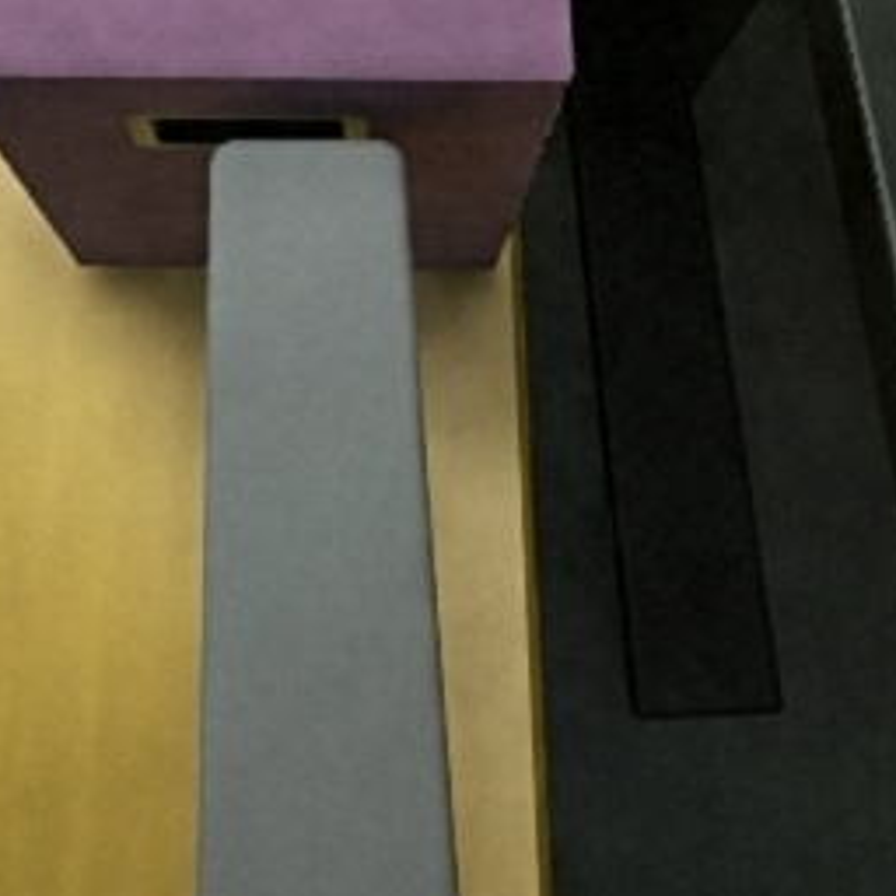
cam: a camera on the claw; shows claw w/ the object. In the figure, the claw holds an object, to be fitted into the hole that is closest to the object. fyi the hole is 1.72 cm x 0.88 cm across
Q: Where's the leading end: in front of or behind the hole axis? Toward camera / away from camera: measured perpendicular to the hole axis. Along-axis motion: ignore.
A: in front
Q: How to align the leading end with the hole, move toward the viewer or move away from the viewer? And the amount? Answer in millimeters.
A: away, 5.4 mm
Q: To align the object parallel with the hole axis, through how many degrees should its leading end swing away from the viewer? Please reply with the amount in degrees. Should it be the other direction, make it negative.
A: -16.3
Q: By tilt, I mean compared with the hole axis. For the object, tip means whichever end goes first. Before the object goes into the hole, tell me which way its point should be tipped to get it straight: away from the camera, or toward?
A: Toward
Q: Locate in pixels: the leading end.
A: (306, 156)
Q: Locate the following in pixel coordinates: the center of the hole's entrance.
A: (248, 132)
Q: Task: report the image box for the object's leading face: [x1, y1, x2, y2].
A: [210, 125, 397, 186]
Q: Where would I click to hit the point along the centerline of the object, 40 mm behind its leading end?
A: (318, 705)
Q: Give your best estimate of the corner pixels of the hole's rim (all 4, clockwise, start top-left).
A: (147, 118), (344, 119), (344, 146), (157, 144)
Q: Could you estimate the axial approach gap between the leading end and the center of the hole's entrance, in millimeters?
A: 3.3 mm
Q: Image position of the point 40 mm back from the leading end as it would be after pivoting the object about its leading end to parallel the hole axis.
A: (291, 727)
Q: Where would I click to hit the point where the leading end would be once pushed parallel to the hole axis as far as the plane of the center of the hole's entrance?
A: (307, 117)
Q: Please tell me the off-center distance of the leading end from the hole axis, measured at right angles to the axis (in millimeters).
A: 7.4 mm
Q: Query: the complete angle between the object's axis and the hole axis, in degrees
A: 16.4°
